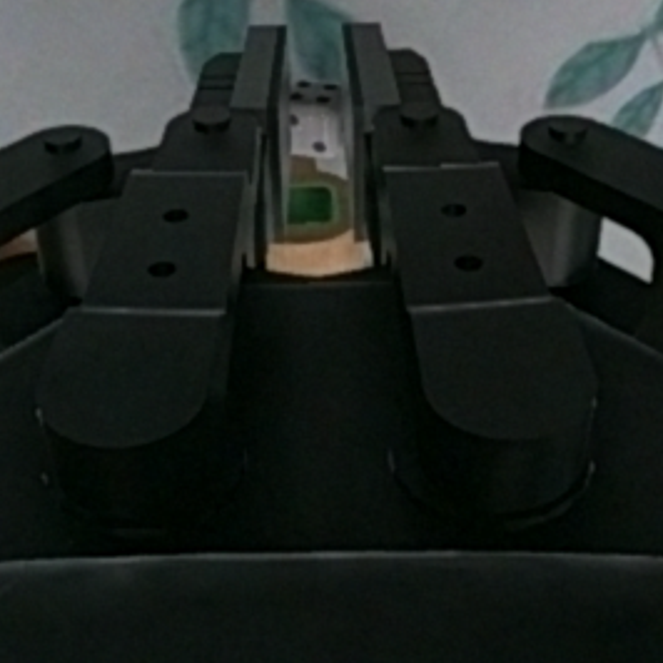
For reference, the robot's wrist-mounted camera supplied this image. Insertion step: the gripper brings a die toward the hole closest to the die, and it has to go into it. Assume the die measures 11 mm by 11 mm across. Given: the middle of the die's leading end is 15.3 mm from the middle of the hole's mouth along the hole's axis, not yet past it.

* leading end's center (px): (315, 144)
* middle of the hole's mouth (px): (302, 204)
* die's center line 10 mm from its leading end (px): (313, 96)
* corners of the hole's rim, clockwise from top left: (270, 188), (329, 185), (335, 221), (272, 224)
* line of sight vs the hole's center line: 53°
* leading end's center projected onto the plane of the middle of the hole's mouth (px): (316, 211)
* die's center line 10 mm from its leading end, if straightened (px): (314, 97)
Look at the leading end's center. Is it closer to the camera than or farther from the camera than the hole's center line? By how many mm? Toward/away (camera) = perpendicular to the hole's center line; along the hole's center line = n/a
closer, 2 mm
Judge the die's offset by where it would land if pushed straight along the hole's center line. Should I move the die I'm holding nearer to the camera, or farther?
I should move it farther.
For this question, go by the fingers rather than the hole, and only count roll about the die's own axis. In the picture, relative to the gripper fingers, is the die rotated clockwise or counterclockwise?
It's rotated clockwise.
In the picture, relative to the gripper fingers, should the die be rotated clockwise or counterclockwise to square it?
It should be rotated counterclockwise.
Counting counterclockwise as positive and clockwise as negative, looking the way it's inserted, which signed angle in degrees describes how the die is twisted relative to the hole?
-20°
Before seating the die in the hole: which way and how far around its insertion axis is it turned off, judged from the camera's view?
clockwise 20°
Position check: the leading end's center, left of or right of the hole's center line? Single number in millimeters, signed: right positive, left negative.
3
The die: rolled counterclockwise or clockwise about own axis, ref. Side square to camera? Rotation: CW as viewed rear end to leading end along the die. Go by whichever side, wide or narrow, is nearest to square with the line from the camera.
clockwise
